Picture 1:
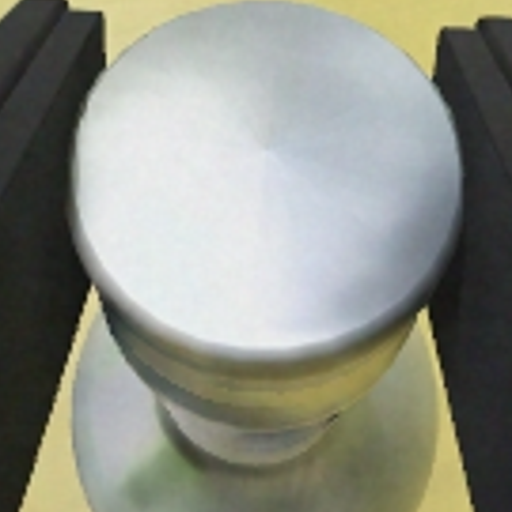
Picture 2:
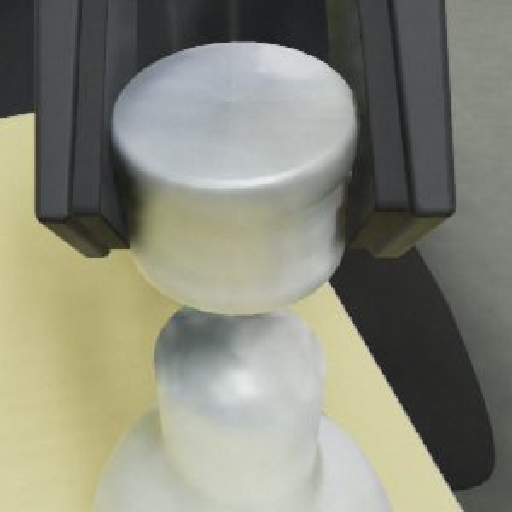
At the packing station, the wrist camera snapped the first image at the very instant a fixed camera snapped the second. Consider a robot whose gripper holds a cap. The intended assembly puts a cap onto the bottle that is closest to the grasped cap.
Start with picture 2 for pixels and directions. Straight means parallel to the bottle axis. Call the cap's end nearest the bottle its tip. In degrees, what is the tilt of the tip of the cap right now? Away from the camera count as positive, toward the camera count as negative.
+5°
